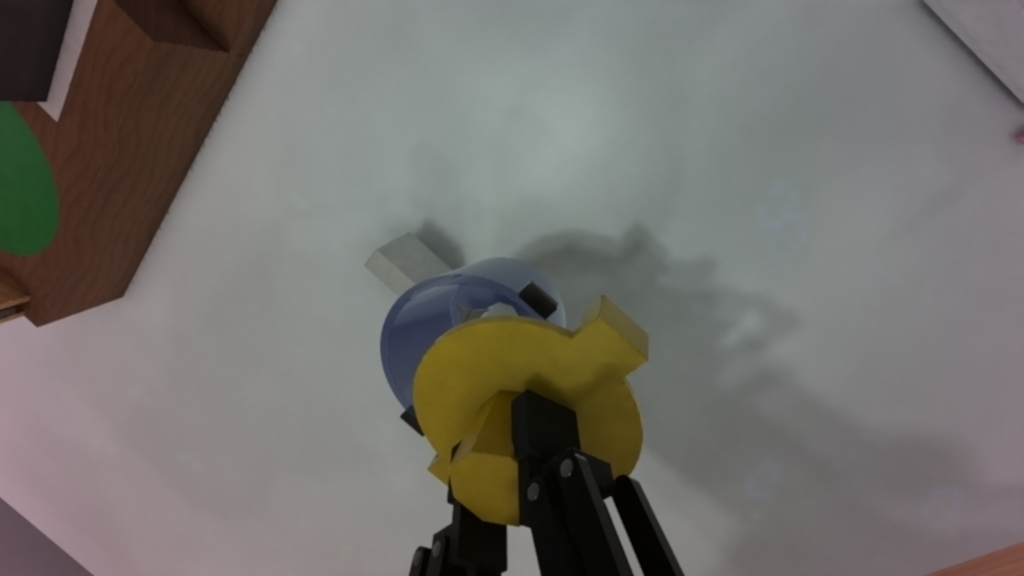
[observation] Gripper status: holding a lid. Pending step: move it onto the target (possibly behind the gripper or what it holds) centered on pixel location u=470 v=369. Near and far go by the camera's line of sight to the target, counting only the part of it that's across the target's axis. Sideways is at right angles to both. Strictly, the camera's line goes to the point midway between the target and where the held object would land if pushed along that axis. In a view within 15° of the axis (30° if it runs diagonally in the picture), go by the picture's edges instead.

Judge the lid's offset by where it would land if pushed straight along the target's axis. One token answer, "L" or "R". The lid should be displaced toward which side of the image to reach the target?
L
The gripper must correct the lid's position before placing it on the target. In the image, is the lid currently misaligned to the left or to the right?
To the right
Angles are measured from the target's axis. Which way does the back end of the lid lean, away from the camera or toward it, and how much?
Away from the camera, 5 degrees.
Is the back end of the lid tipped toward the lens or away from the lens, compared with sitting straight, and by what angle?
Away from the lens, 5°
